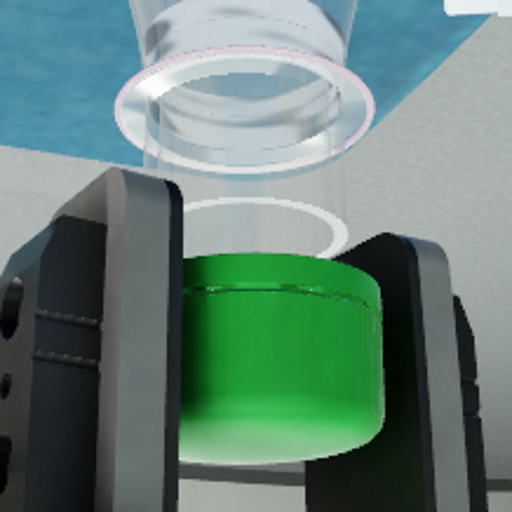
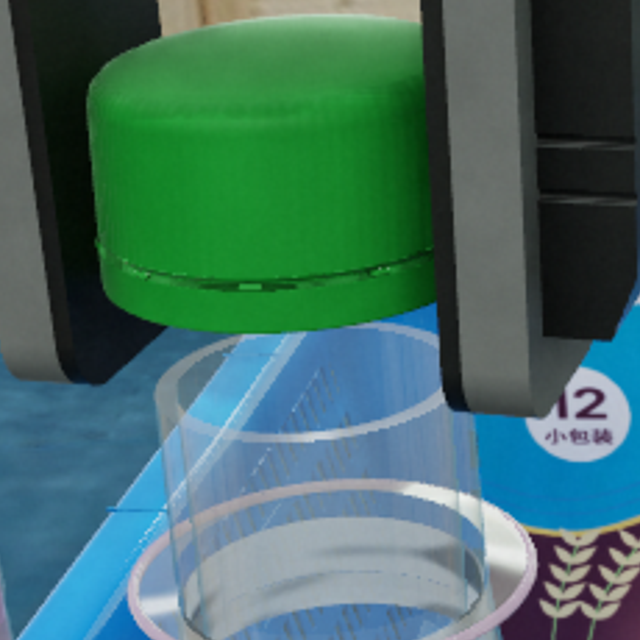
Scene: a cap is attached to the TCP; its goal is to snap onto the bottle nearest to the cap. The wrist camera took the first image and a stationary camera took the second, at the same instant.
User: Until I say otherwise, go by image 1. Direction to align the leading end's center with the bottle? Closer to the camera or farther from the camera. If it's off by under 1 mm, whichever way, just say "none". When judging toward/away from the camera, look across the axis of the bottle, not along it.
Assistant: farther
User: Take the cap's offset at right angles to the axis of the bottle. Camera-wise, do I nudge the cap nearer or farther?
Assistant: farther
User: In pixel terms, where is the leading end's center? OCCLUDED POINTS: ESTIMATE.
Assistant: (246, 298)
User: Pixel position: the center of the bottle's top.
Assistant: (244, 238)
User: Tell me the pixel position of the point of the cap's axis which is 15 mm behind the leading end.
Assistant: (248, 425)
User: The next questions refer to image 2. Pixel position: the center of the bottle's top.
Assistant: (310, 377)
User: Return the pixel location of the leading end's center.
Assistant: (296, 264)
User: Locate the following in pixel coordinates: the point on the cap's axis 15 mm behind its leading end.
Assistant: (280, 79)
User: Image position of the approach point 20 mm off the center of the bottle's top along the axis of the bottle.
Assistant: (285, 133)
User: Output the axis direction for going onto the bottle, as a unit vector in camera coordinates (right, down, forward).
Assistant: [0.11, 0.95, 0.29]
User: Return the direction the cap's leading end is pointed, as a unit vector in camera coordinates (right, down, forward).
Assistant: [0.09, 0.95, 0.29]
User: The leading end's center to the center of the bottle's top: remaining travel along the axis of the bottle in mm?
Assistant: 8.5 mm
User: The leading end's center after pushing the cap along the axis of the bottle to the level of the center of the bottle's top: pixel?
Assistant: (306, 365)
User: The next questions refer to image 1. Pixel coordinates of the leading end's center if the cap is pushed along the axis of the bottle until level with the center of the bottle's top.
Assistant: (246, 230)
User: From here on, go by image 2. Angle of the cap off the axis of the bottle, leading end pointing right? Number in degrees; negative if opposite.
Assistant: -1
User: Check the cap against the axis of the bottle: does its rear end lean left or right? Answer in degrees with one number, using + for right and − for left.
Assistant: 1
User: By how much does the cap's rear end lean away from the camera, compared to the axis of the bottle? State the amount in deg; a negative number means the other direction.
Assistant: 0
